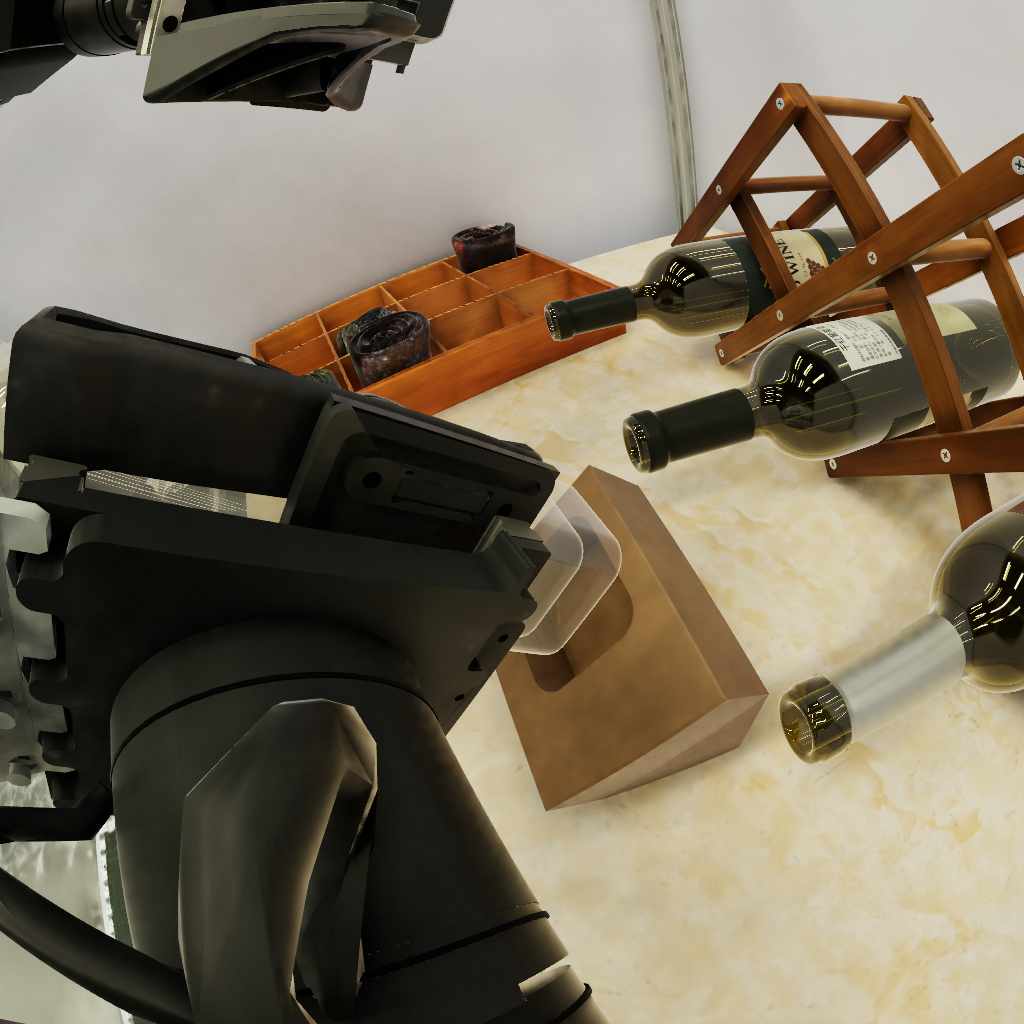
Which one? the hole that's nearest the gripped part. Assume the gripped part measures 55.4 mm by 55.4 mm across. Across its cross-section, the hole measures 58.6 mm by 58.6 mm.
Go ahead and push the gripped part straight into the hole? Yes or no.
No. Tilt the gripped part's tail end 4° towards the camera, pivoting on its leading end. Roll it 10° clockwise, as seen from its tail end. Move the gripped part 13.9 mm down in the image and 1.7 mm away from the camera. Then guide it straight in.
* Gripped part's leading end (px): [562, 569]
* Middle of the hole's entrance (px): [562, 604]
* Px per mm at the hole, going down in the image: 2.5
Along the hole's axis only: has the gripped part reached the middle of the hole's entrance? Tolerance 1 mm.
No
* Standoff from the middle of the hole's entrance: 5.3 mm
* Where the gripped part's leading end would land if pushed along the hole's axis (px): [571, 571]
